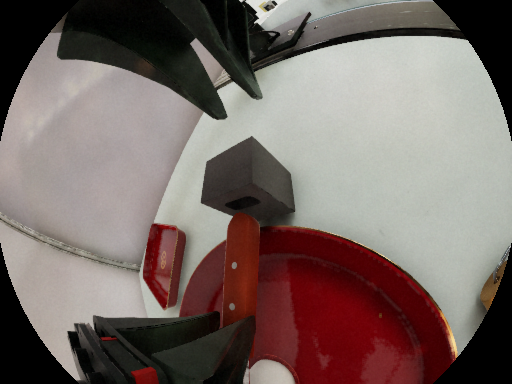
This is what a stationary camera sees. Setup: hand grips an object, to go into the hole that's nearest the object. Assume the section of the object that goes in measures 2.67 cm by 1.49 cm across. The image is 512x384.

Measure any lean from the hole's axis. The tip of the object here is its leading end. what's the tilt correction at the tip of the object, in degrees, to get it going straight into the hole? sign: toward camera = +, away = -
+4°
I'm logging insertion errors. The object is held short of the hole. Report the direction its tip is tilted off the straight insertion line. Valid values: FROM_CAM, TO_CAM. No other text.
FROM_CAM
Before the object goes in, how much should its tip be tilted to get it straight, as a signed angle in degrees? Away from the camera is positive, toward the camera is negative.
-4°
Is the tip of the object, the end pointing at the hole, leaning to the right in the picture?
Yes
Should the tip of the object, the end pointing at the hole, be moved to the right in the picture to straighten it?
No
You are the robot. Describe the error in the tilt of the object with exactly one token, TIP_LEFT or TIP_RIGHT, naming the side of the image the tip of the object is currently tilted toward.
TIP_RIGHT
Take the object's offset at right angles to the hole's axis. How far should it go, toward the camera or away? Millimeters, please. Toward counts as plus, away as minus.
+8.0 mm
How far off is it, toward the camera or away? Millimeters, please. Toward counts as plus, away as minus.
-8.0 mm
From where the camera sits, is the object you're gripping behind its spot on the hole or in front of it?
Behind
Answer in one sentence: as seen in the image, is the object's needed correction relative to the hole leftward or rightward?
Its needed correction is leftward.
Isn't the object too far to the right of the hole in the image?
Yes
